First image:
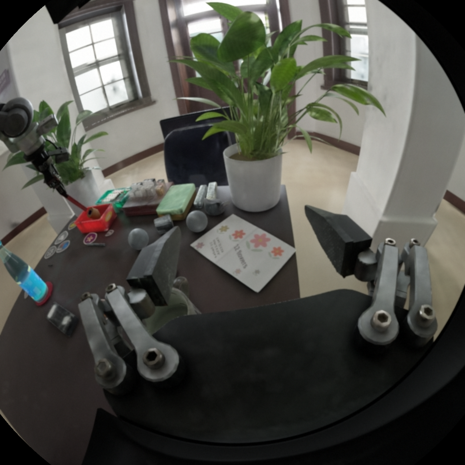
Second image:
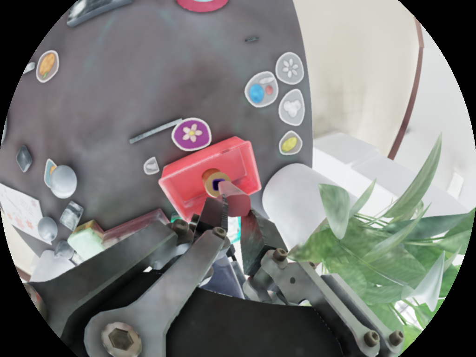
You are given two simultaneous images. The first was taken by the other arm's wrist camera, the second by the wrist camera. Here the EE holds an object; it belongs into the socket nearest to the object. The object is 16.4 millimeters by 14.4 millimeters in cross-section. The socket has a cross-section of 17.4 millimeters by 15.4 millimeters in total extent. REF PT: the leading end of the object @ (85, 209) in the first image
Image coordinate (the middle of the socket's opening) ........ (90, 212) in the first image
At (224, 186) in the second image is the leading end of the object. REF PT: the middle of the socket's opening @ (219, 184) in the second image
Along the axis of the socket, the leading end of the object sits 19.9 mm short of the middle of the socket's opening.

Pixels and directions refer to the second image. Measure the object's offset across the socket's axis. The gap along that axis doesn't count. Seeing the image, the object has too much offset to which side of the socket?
The right
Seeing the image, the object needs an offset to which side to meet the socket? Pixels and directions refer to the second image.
The left
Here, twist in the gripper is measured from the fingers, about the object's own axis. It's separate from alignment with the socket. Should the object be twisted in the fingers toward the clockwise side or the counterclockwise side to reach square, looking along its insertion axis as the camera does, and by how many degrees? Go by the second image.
the clockwise side, 28 degrees
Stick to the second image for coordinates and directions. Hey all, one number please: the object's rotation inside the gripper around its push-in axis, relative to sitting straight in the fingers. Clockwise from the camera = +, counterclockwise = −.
-28°
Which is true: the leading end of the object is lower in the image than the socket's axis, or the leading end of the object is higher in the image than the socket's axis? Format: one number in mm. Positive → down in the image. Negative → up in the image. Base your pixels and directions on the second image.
+3.7
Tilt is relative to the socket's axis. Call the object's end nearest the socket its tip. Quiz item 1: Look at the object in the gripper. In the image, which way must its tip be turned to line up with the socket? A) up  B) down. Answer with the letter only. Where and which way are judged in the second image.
B
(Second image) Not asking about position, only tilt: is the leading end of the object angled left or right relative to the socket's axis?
right
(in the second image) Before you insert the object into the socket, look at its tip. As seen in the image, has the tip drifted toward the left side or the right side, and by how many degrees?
The right side, 7 degrees
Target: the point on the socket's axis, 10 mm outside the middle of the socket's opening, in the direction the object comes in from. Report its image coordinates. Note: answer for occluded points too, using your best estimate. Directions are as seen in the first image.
(87, 211)
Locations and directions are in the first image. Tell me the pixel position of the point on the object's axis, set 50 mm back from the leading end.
(76, 203)
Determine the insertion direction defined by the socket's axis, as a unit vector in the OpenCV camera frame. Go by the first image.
[0.26, 0.22, 0.94]
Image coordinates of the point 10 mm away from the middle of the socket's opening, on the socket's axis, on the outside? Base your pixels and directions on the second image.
(220, 184)
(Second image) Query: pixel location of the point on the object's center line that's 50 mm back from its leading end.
(227, 191)
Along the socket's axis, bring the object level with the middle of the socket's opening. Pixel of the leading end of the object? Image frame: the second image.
(221, 187)
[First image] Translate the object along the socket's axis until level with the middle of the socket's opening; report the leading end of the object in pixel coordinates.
(89, 211)
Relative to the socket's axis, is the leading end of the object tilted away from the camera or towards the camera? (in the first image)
away
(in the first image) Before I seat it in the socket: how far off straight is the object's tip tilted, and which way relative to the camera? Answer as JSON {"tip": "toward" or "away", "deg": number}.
{"tip": "away", "deg": 8}
